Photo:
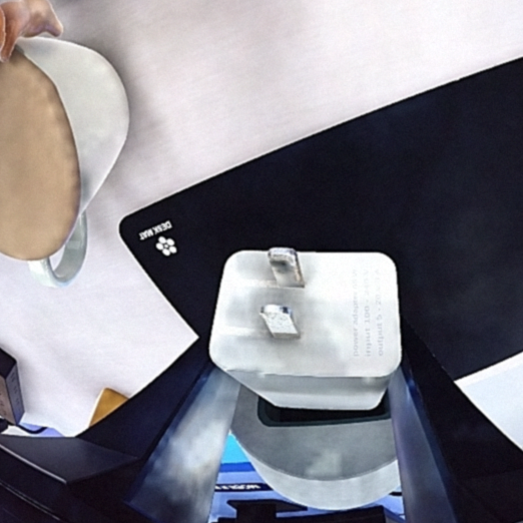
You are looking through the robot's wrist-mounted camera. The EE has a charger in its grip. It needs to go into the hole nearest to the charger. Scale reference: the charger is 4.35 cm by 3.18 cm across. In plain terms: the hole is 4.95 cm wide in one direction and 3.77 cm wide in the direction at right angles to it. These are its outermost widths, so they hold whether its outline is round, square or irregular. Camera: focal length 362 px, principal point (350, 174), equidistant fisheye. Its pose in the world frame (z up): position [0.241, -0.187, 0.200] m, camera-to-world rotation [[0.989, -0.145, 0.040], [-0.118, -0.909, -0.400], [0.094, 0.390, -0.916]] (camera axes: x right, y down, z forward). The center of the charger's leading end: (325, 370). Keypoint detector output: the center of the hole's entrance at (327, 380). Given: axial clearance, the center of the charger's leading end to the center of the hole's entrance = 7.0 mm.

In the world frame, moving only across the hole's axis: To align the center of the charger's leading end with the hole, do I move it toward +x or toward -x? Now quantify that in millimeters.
0 mm

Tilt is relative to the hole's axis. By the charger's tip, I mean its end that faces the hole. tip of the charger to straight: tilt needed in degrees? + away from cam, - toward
-23°

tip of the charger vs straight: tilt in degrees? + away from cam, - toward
+23°

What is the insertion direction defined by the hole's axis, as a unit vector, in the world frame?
[-0.09, -1.00, 0.00]

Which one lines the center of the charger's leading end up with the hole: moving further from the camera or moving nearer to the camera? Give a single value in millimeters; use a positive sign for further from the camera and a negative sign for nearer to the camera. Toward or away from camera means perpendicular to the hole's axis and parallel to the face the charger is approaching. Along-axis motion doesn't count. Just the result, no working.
0

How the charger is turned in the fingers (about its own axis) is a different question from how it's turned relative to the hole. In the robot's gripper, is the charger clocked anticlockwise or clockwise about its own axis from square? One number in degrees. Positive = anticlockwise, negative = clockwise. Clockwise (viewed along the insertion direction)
0

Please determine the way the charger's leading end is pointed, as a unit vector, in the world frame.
[-0.06, -0.92, -0.40]

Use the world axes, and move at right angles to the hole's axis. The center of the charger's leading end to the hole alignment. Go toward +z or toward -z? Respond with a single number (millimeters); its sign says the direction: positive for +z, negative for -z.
0

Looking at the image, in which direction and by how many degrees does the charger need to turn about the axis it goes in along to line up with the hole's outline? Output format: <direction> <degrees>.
counterclockwise 6

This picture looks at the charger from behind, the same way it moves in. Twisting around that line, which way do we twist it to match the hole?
Counterclockwise.

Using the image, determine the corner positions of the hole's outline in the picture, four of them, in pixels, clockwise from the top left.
(269, 348), (381, 341), (396, 413), (263, 421)

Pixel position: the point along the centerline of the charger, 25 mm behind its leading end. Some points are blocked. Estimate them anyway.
(319, 354)

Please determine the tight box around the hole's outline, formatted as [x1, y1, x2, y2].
[263, 341, 396, 421]

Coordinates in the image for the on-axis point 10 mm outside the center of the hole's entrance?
(325, 366)

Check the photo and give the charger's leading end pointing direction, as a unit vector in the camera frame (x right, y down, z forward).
[0.01, 0.69, 0.73]

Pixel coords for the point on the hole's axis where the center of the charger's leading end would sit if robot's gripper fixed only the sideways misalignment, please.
(326, 371)

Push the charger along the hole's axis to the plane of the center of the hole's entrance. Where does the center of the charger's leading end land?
(326, 380)

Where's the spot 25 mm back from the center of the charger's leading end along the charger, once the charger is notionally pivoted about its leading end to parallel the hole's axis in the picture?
(319, 329)
